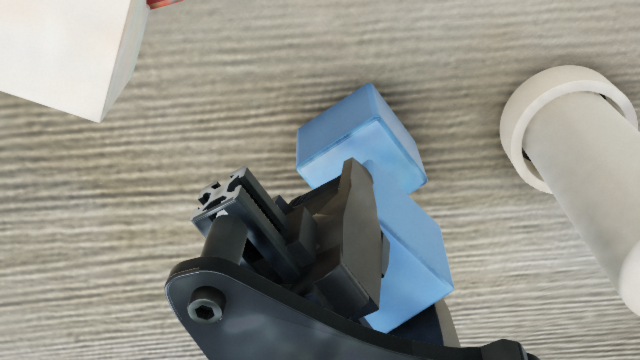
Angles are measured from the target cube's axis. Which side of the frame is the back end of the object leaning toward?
Left
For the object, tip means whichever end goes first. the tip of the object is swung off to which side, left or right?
right
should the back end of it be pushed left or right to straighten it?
right
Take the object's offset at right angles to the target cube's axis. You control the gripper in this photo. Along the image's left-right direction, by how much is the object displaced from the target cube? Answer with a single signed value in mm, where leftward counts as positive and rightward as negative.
+2 mm
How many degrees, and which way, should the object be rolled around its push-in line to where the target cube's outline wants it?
6.1° clockwise.
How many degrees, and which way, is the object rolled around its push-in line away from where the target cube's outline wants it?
6.1° counterclockwise.
